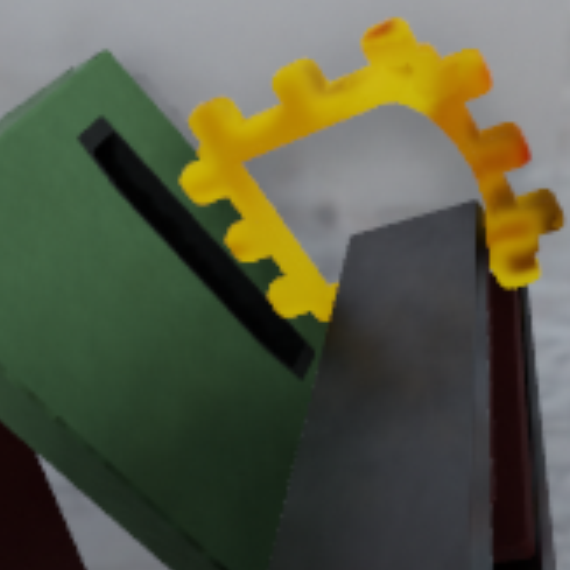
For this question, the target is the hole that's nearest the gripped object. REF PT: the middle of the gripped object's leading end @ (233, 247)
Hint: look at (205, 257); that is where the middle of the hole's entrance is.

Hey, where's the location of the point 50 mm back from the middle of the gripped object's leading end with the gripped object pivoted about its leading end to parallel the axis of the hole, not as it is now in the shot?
(470, 182)

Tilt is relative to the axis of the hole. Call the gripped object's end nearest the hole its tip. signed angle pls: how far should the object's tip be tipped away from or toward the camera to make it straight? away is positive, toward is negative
+18°

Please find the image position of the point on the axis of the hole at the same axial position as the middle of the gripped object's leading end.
(235, 248)

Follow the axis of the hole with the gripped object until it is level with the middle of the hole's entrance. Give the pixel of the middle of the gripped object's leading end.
(203, 255)

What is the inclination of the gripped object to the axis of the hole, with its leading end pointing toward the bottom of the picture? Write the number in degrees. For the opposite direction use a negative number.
5

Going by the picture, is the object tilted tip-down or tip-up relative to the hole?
tip-down

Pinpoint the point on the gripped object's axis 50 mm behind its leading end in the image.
(500, 146)
